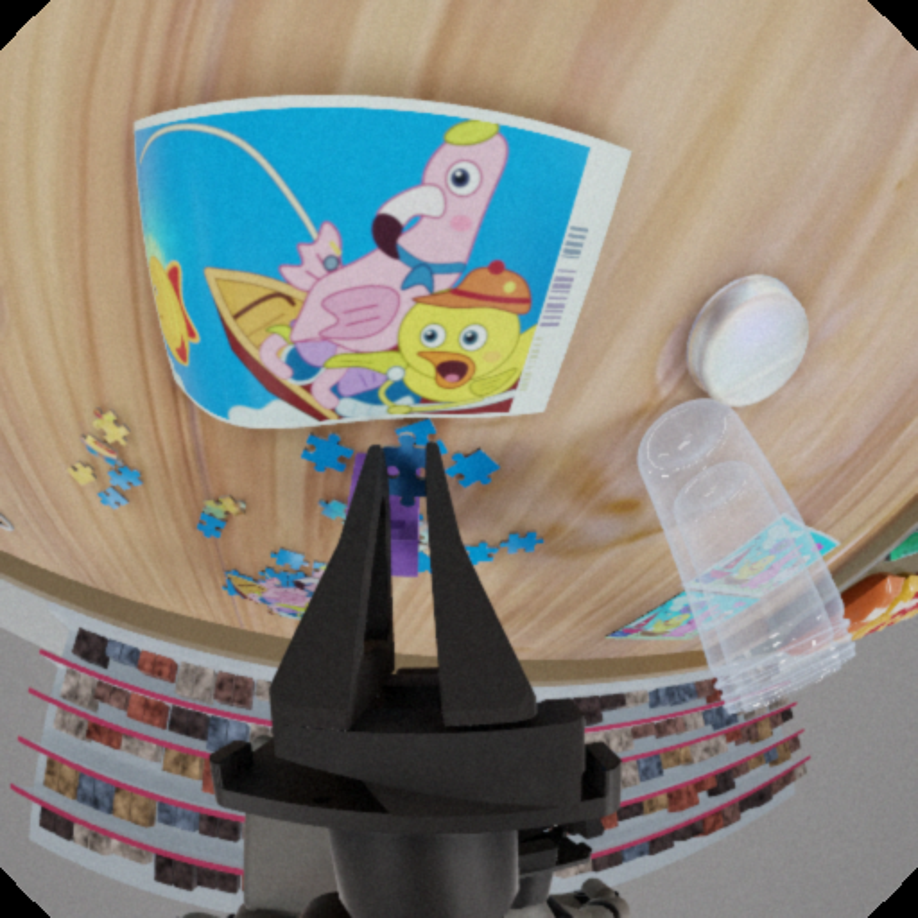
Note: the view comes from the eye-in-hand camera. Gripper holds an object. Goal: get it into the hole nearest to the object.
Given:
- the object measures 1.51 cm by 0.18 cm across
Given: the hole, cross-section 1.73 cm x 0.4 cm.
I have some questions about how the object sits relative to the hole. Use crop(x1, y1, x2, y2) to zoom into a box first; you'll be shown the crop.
crop(340, 400, 520, 580)
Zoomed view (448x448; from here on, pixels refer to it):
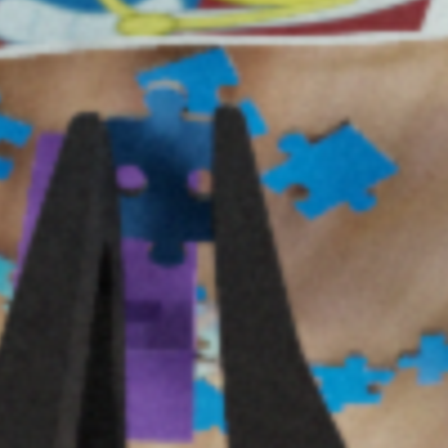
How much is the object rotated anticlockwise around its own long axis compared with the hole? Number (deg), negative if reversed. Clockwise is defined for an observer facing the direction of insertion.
-3
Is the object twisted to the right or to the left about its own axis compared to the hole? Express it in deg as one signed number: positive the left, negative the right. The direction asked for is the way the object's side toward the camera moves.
3
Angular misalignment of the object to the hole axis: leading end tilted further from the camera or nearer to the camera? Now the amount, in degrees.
9 deg nearer
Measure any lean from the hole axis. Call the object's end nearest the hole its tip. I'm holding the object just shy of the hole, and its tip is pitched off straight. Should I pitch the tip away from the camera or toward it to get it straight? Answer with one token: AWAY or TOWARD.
AWAY
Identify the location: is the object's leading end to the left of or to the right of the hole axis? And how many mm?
9.8 mm right
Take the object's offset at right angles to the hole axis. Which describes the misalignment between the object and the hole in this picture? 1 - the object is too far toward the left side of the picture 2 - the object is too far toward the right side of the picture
2
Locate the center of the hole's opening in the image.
(102, 310)
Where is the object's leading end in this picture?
(167, 263)
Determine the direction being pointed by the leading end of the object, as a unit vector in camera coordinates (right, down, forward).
[-0.07, 0.80, 0.60]
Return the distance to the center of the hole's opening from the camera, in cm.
15.8 cm
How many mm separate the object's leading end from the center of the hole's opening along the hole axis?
12.1 mm
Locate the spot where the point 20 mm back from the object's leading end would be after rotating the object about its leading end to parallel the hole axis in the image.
(167, 164)
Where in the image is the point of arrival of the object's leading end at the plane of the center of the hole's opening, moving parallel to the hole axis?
(168, 313)
